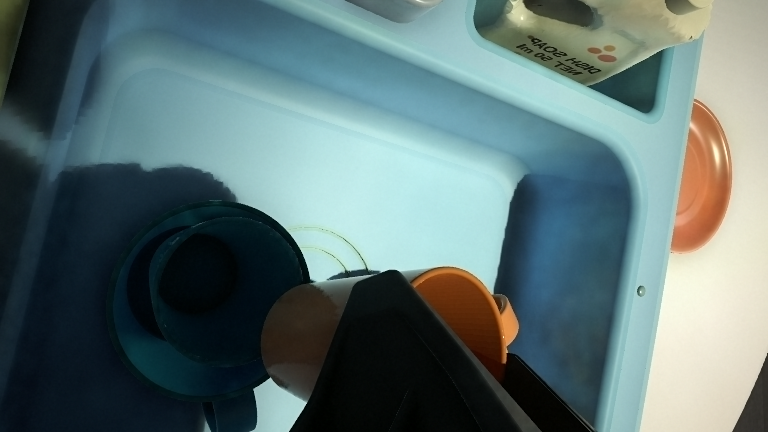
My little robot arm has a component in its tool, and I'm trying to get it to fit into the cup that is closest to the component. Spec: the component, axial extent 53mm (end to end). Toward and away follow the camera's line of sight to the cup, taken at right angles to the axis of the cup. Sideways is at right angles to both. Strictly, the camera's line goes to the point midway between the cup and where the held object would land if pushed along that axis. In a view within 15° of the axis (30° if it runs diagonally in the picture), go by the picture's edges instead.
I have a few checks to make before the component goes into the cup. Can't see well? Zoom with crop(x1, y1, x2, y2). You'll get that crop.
crop(50, 52, 430, 432)
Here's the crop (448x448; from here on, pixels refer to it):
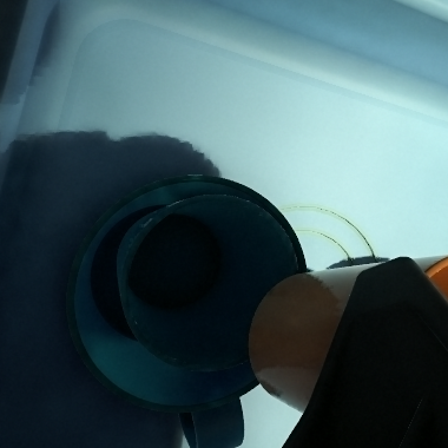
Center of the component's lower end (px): (302, 337)
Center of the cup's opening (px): (215, 283)
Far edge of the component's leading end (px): (346, 363)
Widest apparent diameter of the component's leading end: 132 px
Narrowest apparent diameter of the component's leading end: 105 px
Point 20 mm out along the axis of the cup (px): (240, 296)
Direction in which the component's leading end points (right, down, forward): [-0.67, 0.05, 0.74]
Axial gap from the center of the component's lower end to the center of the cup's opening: 6.4 mm
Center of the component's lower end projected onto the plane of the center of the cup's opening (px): (293, 332)
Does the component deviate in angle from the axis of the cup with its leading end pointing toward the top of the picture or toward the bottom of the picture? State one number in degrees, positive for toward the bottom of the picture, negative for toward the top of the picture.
11
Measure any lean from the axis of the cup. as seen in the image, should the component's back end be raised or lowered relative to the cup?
it should be lowered.
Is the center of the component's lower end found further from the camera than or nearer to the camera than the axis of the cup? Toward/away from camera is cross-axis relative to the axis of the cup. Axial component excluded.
Further
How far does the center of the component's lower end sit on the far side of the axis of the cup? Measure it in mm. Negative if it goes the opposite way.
23.1
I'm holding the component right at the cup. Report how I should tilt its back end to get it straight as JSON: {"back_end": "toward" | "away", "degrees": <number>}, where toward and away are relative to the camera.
{"back_end": "toward", "degrees": 10}
